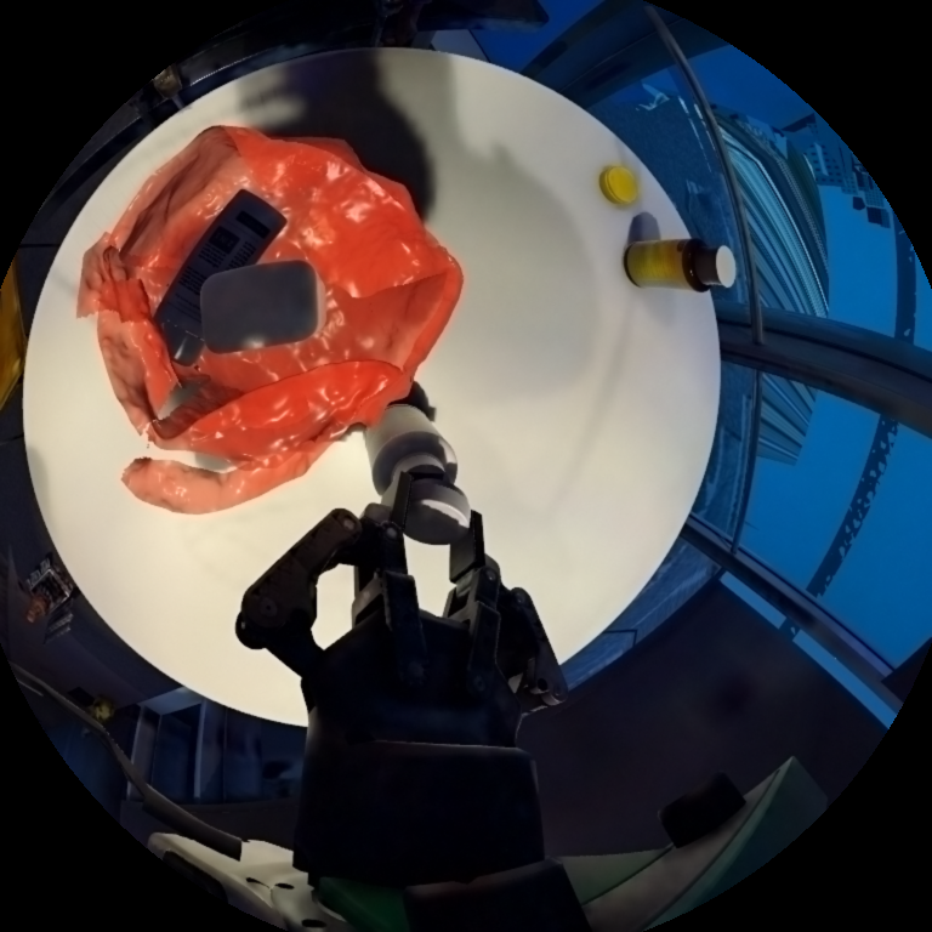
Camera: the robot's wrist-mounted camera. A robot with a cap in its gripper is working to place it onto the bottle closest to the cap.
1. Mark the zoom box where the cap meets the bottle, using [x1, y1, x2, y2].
[370, 450, 500, 580]
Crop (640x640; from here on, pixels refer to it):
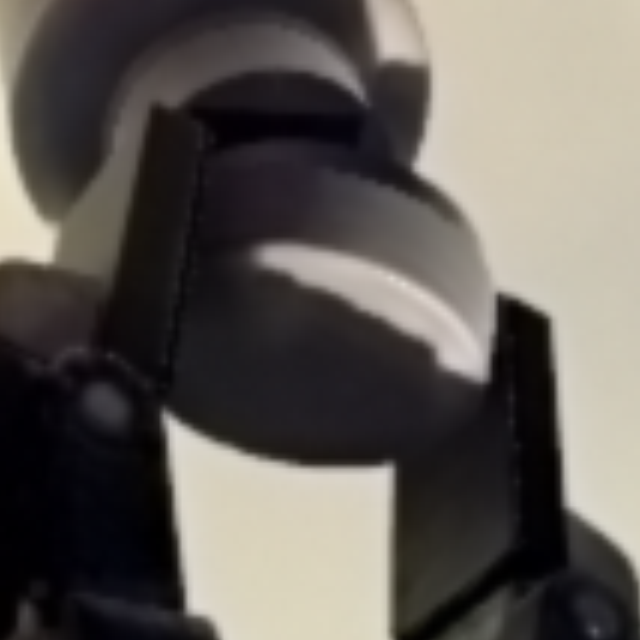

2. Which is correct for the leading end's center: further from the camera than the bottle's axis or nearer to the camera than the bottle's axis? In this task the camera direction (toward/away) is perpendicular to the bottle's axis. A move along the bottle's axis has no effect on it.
Further

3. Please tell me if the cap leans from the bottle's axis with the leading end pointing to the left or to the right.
Right

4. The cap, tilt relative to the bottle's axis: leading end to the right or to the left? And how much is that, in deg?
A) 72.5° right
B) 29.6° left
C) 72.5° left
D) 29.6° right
D

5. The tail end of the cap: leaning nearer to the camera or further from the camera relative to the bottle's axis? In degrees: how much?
10.4° further

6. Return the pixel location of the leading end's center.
(320, 253)

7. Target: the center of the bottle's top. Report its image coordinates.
(264, 193)

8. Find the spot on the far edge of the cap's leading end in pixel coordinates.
(382, 350)

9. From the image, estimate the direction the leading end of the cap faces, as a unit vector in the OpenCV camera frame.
[0.10, -0.69, 0.71]

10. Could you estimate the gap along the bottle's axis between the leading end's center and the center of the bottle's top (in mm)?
15

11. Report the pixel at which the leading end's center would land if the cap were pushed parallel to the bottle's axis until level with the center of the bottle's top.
(288, 191)

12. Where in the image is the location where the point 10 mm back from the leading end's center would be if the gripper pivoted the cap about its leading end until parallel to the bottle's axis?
(345, 301)

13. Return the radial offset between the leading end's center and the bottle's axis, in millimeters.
3
